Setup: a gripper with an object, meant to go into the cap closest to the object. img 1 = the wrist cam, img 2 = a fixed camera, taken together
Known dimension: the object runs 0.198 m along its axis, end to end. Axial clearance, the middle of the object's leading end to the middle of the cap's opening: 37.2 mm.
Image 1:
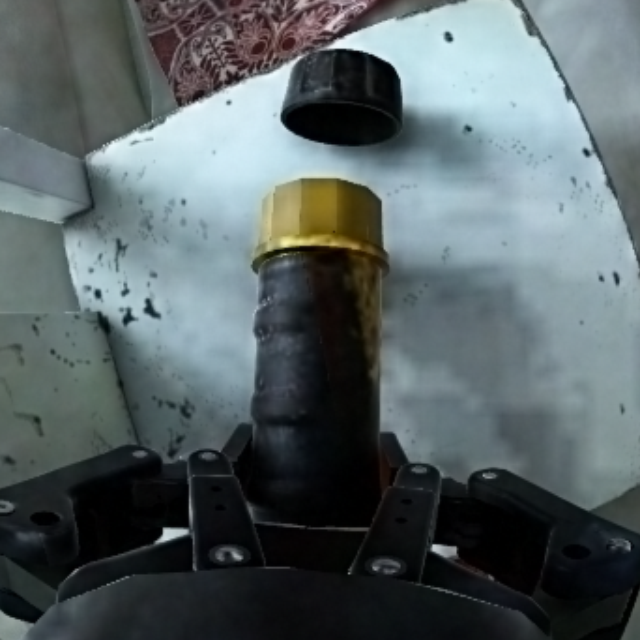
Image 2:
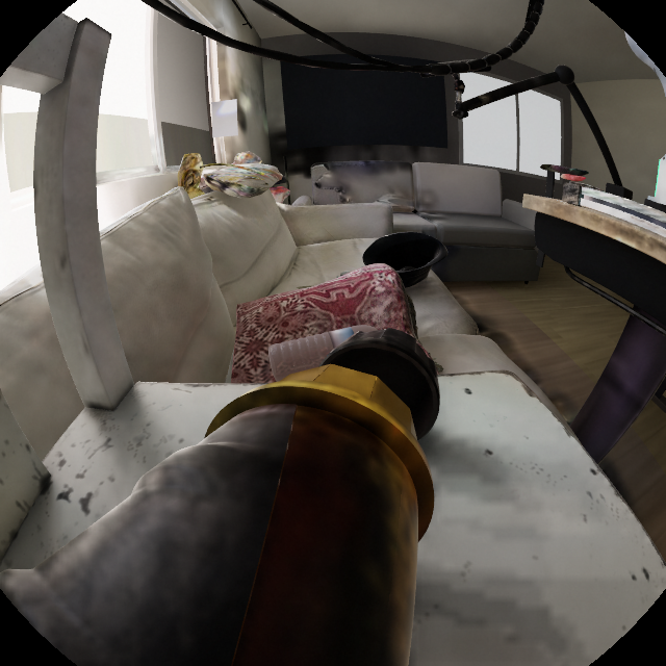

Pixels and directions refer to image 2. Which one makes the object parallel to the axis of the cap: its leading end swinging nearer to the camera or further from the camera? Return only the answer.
Nearer
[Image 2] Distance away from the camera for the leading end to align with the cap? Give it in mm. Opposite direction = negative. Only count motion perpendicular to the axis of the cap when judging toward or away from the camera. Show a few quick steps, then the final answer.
Image 2: leading end at (334,444), cap at (373,402)
Image 1: leading end at (322,206), cap at (341,125)
Let g be the gap along the axis, d the offset away from image 2's camera, and s the offset to the right in image 2
s ≈ -5.5 mm
In image 2 it looks 14.9 mm out along the axis: 0.58 g + 0.81 d + 0.03 s = 14.9
In image 1 it looks 31.4 mm out along the axis: 0.93 g + 0.37 d + 0.04 s = 31.4
Solving: g = 37.2 mm, d = -8.0 mm
Answer: 8.0
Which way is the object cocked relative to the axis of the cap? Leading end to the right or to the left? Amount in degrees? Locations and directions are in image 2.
Left, 2°
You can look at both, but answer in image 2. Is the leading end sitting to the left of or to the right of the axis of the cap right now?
Left
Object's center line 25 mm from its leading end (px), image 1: (320,268)
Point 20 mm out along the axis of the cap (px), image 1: (337,171)
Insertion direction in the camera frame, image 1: [0.09, -0.98, 0.20]
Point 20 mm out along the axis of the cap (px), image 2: (359,434)
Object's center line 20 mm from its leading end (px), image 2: (314,486)
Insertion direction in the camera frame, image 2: [0.34, -0.33, 0.88]
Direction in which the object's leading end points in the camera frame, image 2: [0.22, -0.12, 0.97]
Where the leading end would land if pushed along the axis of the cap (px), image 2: (367,381)
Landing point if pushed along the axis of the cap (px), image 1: (330,117)
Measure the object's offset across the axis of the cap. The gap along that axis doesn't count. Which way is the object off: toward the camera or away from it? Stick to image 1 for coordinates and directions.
Toward the camera, 8.6 mm.
